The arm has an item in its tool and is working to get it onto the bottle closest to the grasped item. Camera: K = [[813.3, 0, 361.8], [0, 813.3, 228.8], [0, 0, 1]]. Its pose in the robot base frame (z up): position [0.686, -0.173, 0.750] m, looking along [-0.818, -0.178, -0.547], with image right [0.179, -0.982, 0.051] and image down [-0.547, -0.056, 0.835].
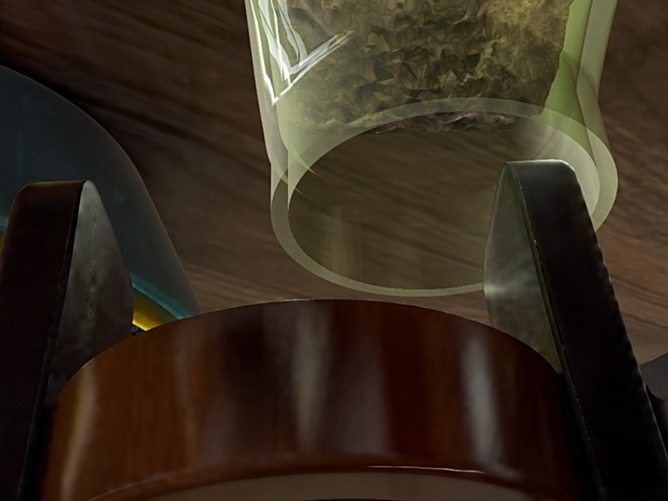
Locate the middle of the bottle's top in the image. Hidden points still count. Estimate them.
(442, 214)
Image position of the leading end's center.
(317, 437)
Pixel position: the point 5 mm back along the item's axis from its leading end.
(318, 491)
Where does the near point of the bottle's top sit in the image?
(447, 96)
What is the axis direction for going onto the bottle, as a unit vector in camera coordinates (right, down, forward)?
[-0.05, -0.84, 0.55]
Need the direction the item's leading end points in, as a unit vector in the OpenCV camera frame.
[-0.07, -0.78, 0.63]
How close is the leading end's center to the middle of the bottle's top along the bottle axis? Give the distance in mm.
26.3 mm
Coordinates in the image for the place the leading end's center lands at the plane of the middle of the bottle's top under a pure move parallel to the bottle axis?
(312, 199)
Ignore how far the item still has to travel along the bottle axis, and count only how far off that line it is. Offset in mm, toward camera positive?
4.8 mm
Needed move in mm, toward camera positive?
-4.8 mm
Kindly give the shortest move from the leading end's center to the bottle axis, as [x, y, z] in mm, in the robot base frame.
[-1.3, -14.9, 0.0]
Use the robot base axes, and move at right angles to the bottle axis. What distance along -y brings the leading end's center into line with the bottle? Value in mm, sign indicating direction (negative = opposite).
14.9
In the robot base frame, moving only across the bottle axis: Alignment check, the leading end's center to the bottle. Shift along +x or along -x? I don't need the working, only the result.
-x
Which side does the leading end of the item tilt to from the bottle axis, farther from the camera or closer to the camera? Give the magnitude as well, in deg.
farther, 6°
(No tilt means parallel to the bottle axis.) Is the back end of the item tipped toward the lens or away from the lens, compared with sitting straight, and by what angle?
Toward the lens, 6°
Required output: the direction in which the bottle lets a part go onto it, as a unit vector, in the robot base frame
[0.00, 0.00, -1.00]
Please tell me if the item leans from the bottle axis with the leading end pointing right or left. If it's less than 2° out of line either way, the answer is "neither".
neither
